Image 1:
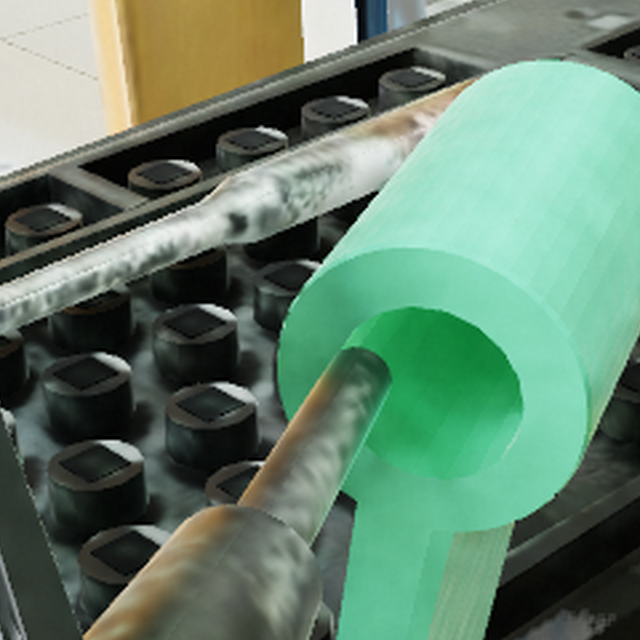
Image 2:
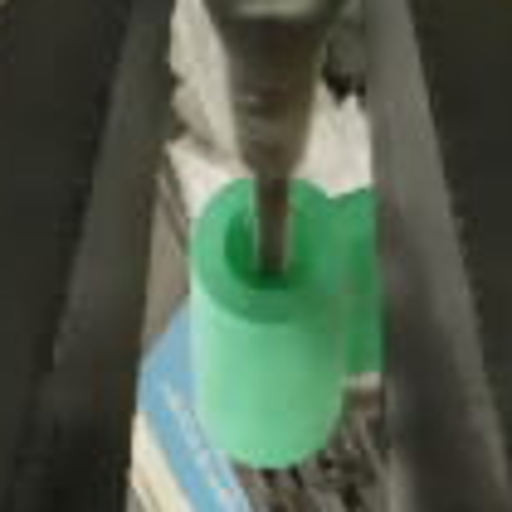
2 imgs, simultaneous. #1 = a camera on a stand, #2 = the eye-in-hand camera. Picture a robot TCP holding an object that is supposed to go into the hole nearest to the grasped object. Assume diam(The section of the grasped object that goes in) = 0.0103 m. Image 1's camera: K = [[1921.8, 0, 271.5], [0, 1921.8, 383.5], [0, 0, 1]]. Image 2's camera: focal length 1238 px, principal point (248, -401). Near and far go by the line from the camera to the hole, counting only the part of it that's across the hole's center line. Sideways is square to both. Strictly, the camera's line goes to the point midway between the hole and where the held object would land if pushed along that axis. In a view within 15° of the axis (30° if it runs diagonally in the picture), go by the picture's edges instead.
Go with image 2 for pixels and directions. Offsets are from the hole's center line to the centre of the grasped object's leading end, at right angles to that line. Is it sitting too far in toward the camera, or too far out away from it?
Too far in toward the camera
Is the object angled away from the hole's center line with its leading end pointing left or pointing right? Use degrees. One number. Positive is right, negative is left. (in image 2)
1
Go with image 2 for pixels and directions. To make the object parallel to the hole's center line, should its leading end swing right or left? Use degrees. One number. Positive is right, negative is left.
-1
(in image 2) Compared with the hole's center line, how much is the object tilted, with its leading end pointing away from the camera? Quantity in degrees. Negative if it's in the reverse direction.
-3
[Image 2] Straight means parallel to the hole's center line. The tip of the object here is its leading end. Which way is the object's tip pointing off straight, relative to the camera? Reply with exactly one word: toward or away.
toward
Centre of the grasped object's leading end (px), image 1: (360, 375)
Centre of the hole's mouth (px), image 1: (427, 394)
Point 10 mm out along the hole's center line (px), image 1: (381, 469)
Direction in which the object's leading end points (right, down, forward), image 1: [0.32, -0.49, 0.81]
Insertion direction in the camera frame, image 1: [0.36, -0.47, 0.81]
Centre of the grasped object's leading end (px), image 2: (271, 263)
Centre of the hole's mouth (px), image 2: (271, 244)
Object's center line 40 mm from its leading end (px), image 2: (272, 46)
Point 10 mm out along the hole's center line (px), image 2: (271, 198)
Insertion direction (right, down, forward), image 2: [0.00, 0.87, 0.50]
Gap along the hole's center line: 3 mm
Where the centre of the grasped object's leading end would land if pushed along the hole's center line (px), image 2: (271, 276)
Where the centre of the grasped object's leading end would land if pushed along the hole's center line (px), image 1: (373, 356)
